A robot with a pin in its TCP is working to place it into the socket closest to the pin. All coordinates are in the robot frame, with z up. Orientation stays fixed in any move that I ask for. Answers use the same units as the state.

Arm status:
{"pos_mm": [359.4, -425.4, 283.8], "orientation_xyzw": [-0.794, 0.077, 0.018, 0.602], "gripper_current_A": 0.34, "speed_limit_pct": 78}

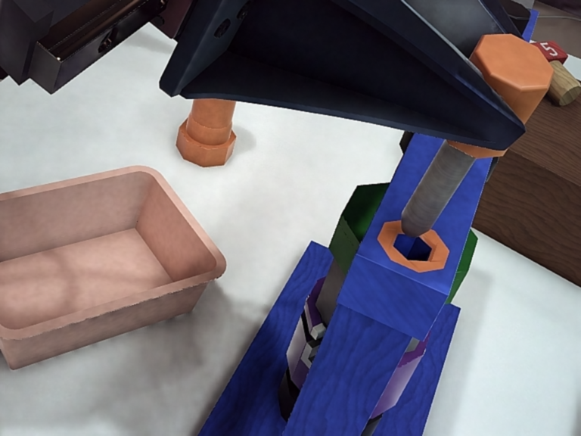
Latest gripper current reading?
0.34 A

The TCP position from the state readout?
[359.4, -425.4, 283.8]

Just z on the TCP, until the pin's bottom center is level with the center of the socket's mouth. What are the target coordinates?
[359.4, -425.4, 280.0]

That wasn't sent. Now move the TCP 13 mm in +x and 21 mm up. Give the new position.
[372.4, -425.4, 304.8]
